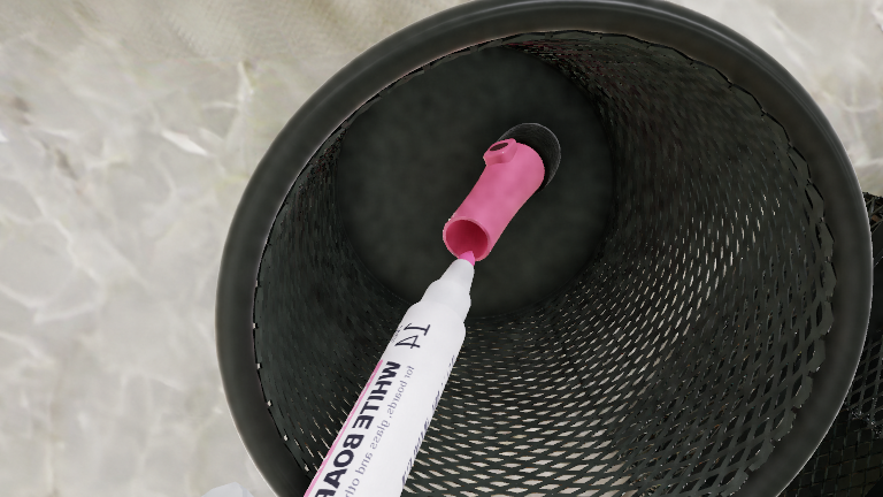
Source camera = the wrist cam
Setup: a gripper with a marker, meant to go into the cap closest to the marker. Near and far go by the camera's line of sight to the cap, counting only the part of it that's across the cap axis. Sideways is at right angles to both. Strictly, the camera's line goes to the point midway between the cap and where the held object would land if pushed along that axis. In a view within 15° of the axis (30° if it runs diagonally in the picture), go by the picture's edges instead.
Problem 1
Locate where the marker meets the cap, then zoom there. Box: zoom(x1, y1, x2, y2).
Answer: zoom(360, 170, 510, 320)
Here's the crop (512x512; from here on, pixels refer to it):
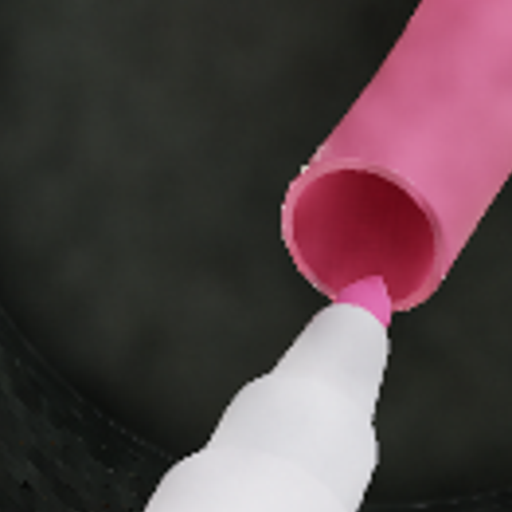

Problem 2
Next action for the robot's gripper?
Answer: Swing the marker's rear end 5 degrees left and 3 degrees to the far side, pivoting on its leading end. Move the marker 2.1 mm left. Then push it straight in.

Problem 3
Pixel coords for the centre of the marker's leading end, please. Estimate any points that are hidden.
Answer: (376, 280)

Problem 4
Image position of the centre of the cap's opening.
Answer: (363, 237)

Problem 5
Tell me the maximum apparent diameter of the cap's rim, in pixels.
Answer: 154

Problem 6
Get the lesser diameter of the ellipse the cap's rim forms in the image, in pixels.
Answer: 123

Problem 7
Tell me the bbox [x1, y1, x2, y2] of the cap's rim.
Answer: [291, 168, 435, 303]

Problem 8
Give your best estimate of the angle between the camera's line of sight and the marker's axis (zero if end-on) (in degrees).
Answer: 35

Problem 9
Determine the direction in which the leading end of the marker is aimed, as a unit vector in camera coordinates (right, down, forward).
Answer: [0.29, -0.52, 0.81]

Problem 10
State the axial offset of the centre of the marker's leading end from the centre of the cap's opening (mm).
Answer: 2.9

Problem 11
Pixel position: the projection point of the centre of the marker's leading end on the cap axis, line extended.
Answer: (345, 262)

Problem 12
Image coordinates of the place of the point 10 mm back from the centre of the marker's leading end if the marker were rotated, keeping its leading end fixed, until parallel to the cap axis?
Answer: (314, 372)

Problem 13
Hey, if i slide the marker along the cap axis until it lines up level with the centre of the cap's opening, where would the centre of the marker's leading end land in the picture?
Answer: (393, 255)
